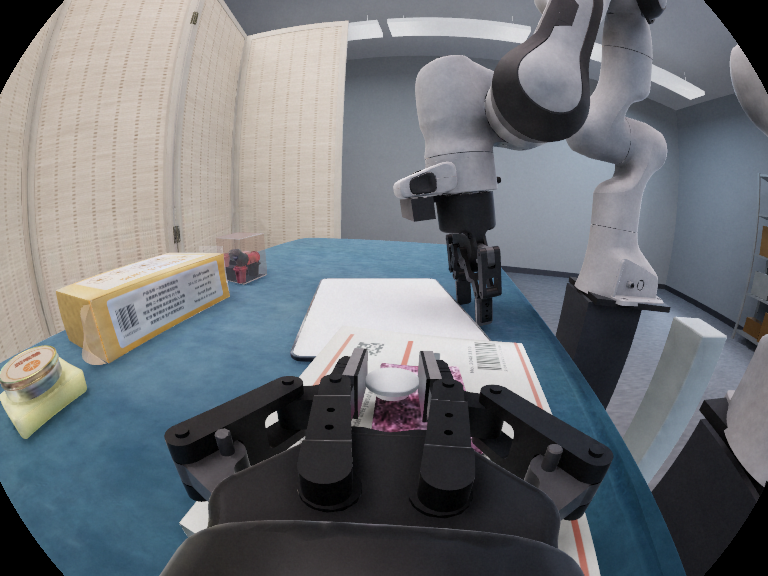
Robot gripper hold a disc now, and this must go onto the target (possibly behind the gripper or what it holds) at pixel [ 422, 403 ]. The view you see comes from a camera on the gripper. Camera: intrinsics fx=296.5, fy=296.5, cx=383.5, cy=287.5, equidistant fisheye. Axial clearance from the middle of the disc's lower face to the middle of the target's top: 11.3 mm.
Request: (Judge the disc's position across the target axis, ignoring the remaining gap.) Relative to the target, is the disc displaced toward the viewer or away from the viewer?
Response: Toward the viewer
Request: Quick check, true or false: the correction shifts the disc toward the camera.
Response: False
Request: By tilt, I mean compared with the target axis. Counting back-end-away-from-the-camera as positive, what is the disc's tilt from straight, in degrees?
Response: 8 degrees
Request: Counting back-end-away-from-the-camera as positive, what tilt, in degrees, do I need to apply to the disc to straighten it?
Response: -8 degrees
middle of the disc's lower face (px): [391, 392]
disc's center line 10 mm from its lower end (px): [392, 375]
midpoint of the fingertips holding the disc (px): [392, 371]
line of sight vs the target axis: 51°
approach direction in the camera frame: [-0.03, 0.96, 0.29]
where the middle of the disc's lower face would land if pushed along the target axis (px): [391, 407]
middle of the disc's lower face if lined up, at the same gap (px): [424, 387]
